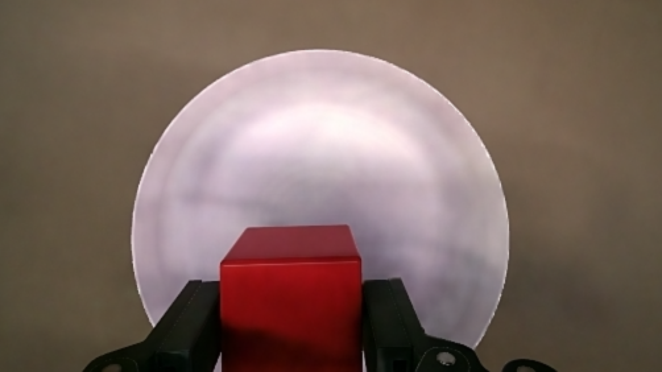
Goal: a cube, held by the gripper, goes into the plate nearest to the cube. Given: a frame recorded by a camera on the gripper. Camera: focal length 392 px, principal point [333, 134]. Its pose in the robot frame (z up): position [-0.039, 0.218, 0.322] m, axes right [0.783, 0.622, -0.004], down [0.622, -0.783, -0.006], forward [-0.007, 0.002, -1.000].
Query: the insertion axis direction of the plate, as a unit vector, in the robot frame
[0.00, 0.00, -1.00]
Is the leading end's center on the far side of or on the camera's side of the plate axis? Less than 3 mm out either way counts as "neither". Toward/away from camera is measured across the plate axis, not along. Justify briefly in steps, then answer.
Leading end at [298, 278], plate at [318, 236]
Gap along the axis ≈ 8.9 mm
Pushed straight in, it lands at [300, 271]
Its miss has a component of 38.9 px away from the camera
Scale that way ≈ 2.03 px/mm
Offset = 38.9 / 2.03 = 19.2 mm
Final answer: far side
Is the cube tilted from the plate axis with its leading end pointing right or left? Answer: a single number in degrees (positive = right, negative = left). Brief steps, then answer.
Leading end at [298, 278]
30 mm back along its center line: [295, 306]
If it were straight, that would be at [291, 305]
The difference has a component of 4.0 px right
At about 2.54 px/mm, that's 4.0 / 2.54 = 1.6 mm
Its rear end leans asin(1.6 / 30) = 3° that way, so its leading end points left
Final answer: -3
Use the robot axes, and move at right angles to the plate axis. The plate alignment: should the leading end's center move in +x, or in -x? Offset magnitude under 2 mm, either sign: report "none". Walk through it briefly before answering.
Move right ≈ 5.1 mm, along [0.90, 0.44, 0.00]
Move away from the camera ≈ -19.1 mm, along [0.44, -0.90, 0.00]
x: 5.1 × 0.9 + -19.1 × 0.44 = -3.8 mm
Final answer: -x
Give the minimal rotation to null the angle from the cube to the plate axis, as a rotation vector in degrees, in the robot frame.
[2, -3, 0]
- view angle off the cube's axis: 20 degrees
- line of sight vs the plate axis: 14 degrees
